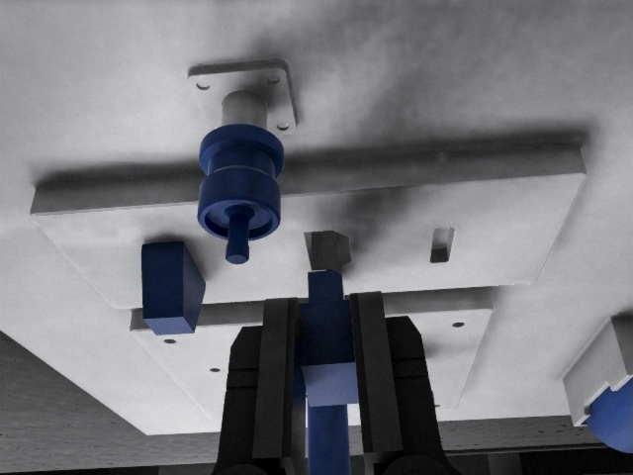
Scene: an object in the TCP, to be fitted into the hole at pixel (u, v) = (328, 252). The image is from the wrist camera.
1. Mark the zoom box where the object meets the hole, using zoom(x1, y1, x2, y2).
zoom(200, 230, 430, 460)
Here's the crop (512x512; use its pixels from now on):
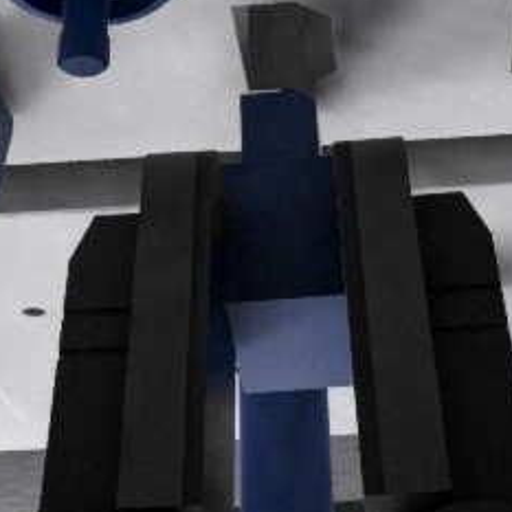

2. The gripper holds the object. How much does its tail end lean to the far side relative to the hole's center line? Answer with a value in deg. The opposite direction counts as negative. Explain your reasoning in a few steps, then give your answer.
If it were straight, the object would be seen about 64° from end-on
It's seen about 56° from end-on
Its tail end leans 64 - 56 = 8° to the near side, so its leading end points to the far side
Final answer: -8

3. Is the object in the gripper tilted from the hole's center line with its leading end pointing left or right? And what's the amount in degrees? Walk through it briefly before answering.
Leading end at [283, 133]
20 mm back along its center line: [291, 294]
If it were straight, that would be at [289, 305]
The difference has a component of 1.8 px right
At about 9.59 px/mm, that's 1.8 / 9.59 = 0.2 mm
Its tail end leans asin(0.2 / 20) = 1° that way, so its leading end points left
Final answer: 1° left

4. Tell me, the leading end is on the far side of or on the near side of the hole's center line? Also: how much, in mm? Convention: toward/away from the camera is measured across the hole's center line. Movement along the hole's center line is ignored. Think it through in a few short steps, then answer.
Leading end at [283, 133], hole at [285, 50]
Gap along the axis ≈ 4.9 mm
Pushed straight in, it lands at [282, 94]
Its miss has a component of 44.7 px to the far side
Scale that way ≈ 4.31 px/mm
Offset = 44.7 / 4.31 = 10.4 mm
Final answer: 10.4 mm to the far side
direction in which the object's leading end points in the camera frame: [-0.03, -0.78, 0.63]
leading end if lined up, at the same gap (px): [287, 90]
